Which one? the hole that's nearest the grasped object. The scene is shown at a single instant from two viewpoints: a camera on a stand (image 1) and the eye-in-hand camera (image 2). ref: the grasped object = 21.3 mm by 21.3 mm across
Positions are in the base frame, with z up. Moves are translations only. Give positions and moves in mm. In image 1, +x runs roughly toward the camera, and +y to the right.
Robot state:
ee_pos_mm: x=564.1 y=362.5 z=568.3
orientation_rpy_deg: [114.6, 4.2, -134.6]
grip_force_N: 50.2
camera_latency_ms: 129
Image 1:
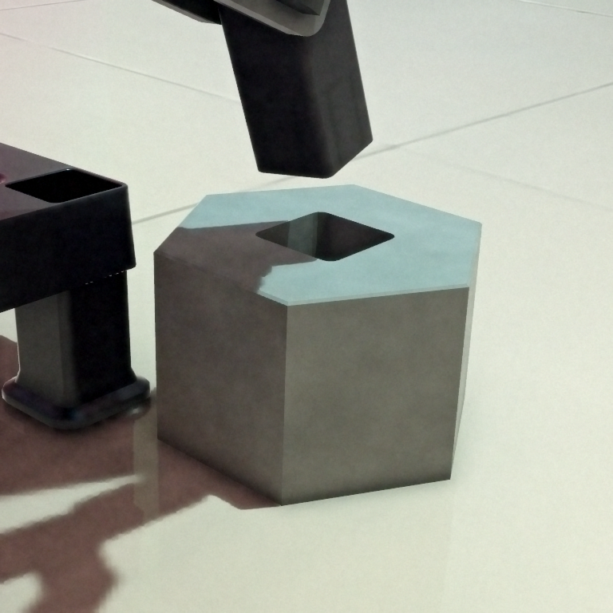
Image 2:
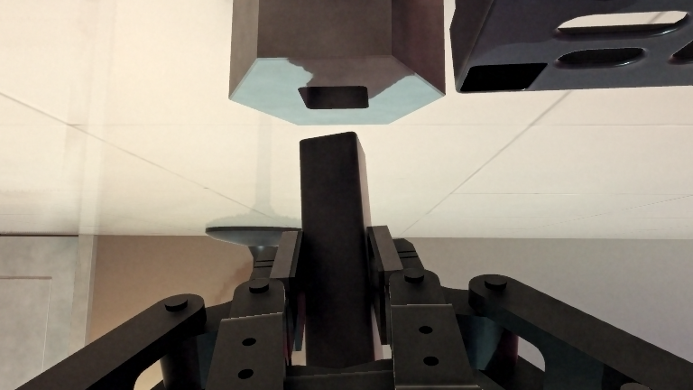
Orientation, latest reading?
[114.6, 4.2, -134.6]
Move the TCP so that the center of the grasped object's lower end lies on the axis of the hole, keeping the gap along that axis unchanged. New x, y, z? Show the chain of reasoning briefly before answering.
Now at x=564.1 y=362.5 z=568.3
Move by x=-3.5 y=3.0 z=0.0
x: 564.1 - 3.5 = 560.6
y: 362.5 + 3.0 = 365.5
z: 568.3 + 0.0 = 568.3
Answer: x=560.6 y=365.5 z=568.3
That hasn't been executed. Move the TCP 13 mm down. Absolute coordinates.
x=564.1 y=362.5 z=555.3
